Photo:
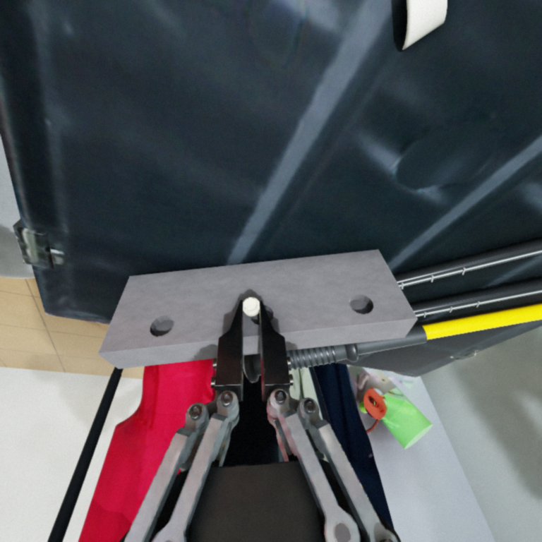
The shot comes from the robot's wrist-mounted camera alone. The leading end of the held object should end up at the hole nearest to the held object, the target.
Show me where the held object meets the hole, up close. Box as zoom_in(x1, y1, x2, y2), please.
zoom_in(210, 260, 310, 360)
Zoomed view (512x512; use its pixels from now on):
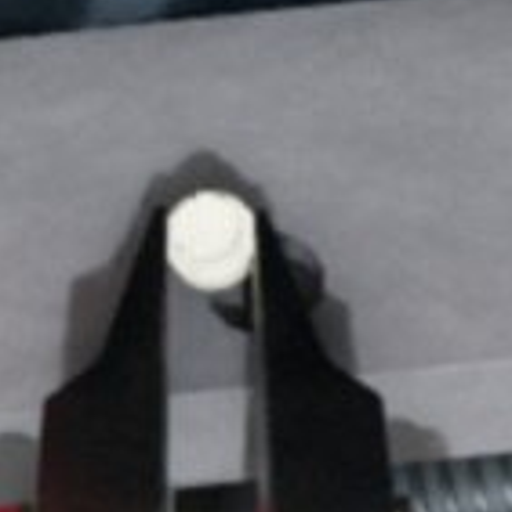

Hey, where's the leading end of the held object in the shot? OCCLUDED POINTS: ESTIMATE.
x=214, y=246

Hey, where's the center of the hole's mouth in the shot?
x=264, y=281

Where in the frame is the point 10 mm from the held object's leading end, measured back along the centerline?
x=205, y=225

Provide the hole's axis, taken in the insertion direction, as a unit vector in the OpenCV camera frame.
[0.07, 0.67, 0.74]

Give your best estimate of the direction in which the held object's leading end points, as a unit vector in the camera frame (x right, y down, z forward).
[0.04, 0.40, 0.92]

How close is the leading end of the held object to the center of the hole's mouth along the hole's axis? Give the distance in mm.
4 mm

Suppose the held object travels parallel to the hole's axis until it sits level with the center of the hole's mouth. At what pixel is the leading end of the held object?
x=218, y=264

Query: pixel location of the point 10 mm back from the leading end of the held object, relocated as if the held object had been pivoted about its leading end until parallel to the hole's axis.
x=204, y=202

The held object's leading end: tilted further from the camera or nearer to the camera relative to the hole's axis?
Further

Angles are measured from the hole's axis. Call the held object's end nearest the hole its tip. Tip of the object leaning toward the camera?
No

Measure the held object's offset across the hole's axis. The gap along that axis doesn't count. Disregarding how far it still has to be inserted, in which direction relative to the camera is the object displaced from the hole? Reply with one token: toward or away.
away

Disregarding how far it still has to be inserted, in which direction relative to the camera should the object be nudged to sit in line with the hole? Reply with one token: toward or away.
toward
